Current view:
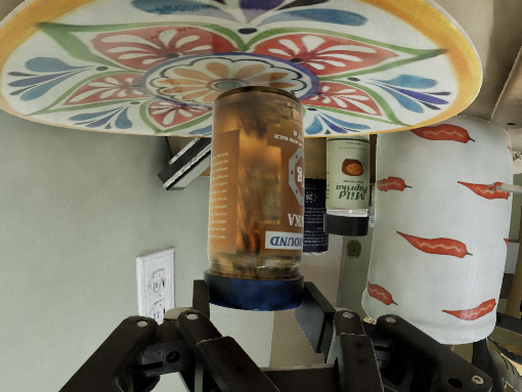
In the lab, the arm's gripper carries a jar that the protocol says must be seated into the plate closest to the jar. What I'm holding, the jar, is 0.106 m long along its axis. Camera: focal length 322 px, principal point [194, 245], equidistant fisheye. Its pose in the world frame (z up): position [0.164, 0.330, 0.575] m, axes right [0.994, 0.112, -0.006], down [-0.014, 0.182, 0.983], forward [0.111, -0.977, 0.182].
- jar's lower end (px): [257, 104]
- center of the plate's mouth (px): [230, 98]
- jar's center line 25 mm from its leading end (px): [257, 146]
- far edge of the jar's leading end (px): [256, 119]
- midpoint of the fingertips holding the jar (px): [251, 296]
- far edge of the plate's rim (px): [235, 127]
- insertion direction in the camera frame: [0.01, -0.98, -0.18]
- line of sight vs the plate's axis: 74 degrees
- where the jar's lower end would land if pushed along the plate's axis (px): [257, 94]
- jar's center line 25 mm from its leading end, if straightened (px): [258, 148]

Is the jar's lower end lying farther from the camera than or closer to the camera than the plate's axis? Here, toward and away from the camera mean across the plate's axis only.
closer

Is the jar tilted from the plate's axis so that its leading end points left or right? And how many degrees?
1 degree right

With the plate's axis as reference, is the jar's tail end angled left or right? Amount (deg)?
1 degree left

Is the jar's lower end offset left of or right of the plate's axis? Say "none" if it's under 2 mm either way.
right

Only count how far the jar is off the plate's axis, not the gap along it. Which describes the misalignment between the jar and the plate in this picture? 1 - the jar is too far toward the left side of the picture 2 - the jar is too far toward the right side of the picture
2

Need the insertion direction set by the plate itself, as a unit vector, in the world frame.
[0.00, 0.00, -1.00]

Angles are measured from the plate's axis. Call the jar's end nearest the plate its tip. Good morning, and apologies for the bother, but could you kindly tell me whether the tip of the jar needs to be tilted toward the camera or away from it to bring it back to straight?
Toward

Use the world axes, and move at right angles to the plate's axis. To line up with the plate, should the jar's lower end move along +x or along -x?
-x

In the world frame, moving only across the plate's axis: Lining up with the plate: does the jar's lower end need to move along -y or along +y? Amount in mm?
12 mm -y

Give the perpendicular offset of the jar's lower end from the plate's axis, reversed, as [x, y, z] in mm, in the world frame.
[-12.8, -12.0, 0.0]
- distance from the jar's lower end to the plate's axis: 18 mm
